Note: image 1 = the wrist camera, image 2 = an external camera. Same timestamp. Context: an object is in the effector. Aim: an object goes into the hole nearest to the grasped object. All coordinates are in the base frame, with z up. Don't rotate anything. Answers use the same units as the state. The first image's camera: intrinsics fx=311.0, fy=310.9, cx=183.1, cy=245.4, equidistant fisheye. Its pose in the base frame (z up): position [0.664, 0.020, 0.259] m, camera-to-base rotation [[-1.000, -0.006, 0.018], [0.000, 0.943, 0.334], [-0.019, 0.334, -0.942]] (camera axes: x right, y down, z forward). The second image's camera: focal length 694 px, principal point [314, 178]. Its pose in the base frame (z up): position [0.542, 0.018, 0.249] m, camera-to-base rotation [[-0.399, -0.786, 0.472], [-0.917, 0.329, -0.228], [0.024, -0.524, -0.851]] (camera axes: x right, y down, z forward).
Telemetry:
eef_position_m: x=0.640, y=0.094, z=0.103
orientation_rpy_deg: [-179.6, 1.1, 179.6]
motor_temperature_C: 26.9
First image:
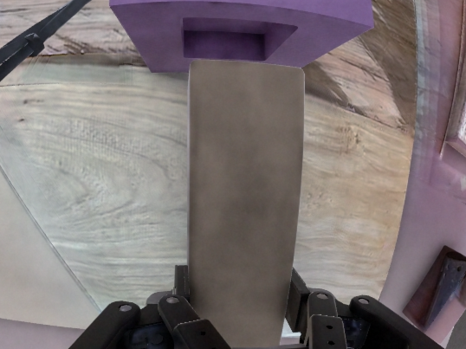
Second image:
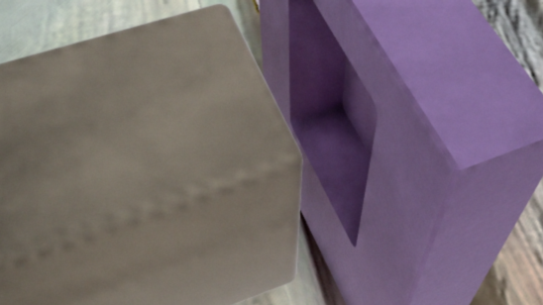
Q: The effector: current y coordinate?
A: 0.094 m
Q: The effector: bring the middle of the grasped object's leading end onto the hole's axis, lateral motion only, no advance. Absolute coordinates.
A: x=0.643, y=0.094, z=0.105
